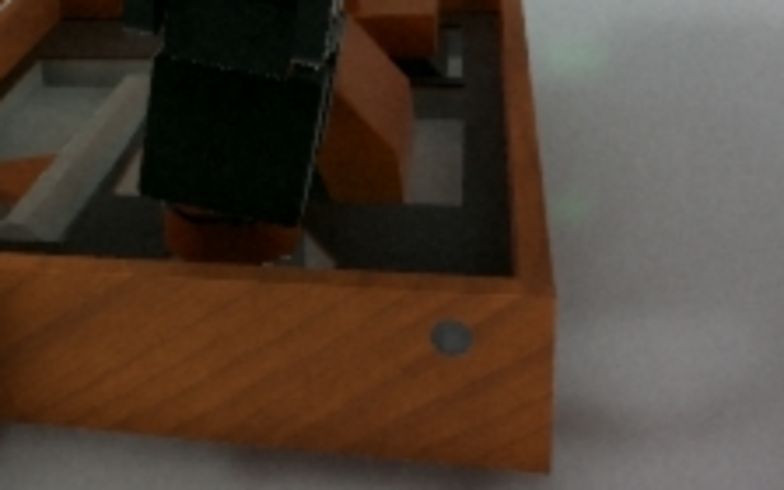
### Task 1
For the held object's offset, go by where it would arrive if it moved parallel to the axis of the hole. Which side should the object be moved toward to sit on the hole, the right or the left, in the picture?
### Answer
right

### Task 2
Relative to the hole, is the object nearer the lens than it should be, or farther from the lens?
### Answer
Farther

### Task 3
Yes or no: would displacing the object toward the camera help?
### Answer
Yes

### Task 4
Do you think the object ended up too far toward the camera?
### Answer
No
